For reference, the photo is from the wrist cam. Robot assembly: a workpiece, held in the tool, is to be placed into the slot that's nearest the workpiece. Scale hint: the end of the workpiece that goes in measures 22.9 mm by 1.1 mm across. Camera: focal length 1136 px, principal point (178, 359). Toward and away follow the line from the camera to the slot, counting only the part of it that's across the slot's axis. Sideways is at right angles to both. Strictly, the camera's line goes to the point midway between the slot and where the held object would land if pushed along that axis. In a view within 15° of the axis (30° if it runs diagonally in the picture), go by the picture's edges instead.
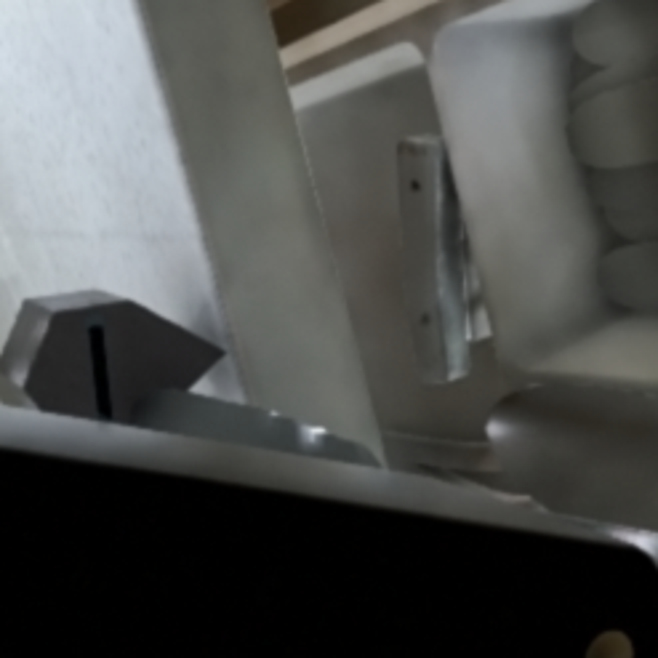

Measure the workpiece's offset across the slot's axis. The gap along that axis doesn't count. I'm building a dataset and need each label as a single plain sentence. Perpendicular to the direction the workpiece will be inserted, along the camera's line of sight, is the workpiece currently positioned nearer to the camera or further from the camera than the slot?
It is positioned further from the camera.
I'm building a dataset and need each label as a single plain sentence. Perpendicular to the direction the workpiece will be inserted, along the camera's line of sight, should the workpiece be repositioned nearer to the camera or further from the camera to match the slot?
It should be repositioned nearer to the camera.
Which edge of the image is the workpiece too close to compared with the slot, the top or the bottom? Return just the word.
bottom
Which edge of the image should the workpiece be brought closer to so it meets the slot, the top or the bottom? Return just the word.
top
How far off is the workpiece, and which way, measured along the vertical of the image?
7.6 mm toward the bottom
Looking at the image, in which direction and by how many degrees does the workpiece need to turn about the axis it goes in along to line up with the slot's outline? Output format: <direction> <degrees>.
counterclockwise 11
